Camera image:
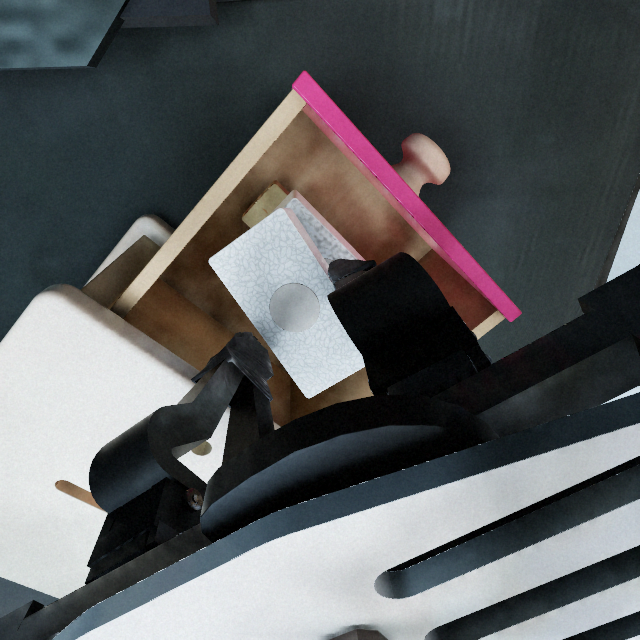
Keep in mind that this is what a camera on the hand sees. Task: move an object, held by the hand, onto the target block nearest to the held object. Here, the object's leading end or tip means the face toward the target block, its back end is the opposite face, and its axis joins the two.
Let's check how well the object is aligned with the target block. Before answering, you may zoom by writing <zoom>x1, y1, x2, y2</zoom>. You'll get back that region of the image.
<zoom>40, 20, 430, 410</zoom>
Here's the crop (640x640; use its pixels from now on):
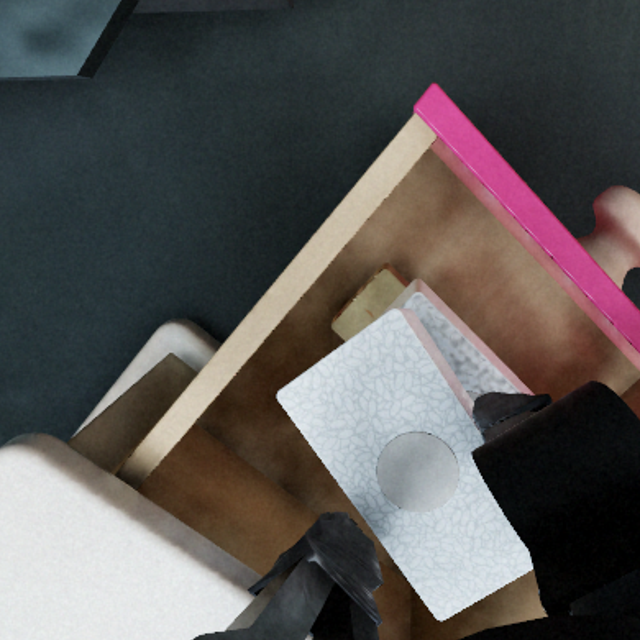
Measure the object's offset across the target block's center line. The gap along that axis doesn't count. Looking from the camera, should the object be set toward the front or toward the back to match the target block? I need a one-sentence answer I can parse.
It should be set toward the front.
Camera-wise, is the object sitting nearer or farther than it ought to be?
farther
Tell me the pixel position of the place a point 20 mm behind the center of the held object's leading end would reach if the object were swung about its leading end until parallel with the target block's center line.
(430, 490)
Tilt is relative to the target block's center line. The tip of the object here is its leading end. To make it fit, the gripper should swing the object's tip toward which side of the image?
Left
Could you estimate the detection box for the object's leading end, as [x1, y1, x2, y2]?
[300, 306, 555, 591]
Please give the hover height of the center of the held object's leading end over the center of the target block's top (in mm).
9.3 mm
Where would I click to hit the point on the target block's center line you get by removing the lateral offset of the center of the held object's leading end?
(466, 439)
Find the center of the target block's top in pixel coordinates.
(463, 426)
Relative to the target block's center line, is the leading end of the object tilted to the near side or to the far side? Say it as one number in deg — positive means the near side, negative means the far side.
-13
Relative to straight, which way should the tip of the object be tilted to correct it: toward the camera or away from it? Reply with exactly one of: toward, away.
toward
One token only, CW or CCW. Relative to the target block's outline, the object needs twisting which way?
CCW
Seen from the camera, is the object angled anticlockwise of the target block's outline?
No
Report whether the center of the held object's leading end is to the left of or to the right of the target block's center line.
Left
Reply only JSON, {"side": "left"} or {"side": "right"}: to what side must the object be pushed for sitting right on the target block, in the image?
{"side": "right"}
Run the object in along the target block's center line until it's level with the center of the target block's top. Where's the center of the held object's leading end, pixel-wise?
(428, 443)
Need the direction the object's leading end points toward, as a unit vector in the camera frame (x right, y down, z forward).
[0.08, -0.26, 0.96]
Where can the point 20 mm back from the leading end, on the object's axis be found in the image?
(418, 474)
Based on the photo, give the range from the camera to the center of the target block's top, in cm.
18.5 cm
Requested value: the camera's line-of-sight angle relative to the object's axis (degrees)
14°
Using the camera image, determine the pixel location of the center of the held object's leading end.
(429, 456)
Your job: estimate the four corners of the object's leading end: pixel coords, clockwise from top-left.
(300, 384), (410, 306), (555, 527), (445, 591)
